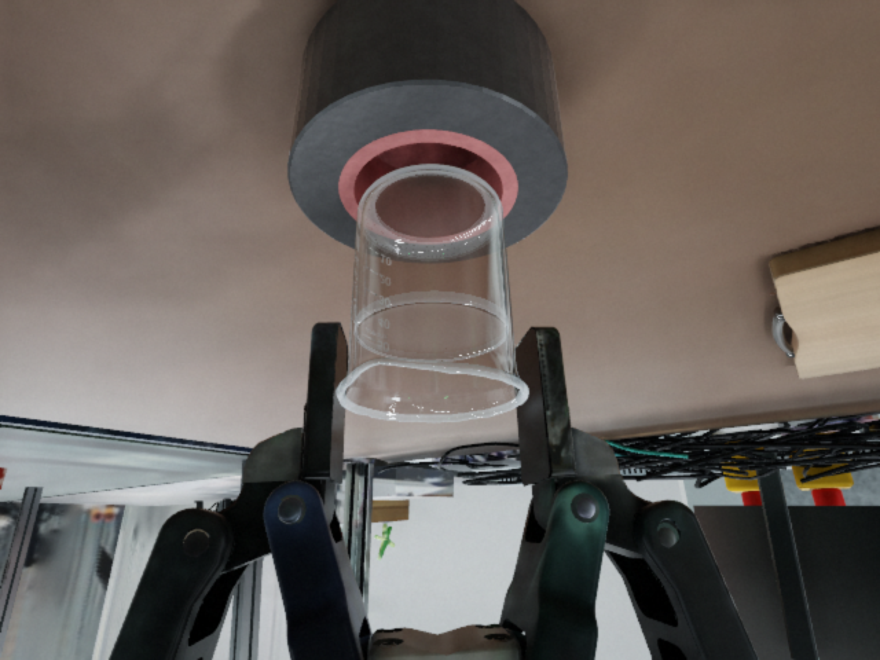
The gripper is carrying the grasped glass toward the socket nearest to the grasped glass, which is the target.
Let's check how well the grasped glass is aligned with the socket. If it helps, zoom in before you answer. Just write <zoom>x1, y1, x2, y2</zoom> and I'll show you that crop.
<zoom>210, 60, 590, 440</zoom>
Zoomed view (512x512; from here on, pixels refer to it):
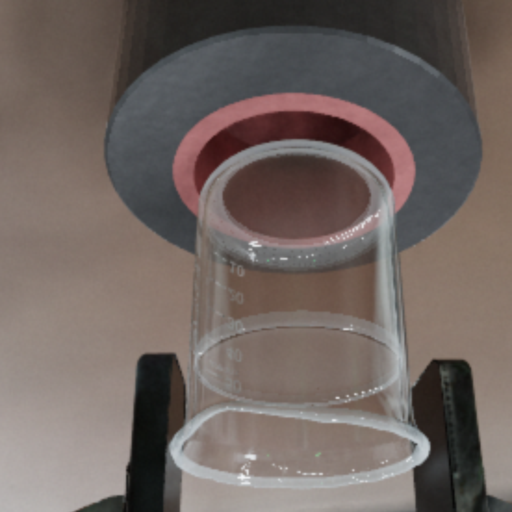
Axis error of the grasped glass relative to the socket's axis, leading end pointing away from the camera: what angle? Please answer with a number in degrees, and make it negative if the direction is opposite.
1
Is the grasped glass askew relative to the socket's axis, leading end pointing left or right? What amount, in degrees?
0°
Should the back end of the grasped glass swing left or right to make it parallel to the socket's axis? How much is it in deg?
0°
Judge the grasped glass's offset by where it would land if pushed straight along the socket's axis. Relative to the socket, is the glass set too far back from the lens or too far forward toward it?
Too far back from the lens, 2.0 mm.
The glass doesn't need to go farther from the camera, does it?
No, it doesn't.
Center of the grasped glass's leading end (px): [297, 197]
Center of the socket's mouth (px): [294, 183]
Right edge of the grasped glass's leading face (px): [386, 197]
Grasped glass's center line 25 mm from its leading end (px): [297, 295]
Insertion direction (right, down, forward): [-0.01, -0.93, 0.38]
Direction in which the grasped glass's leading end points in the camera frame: [-0.02, -0.92, 0.40]
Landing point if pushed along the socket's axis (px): [297, 189]
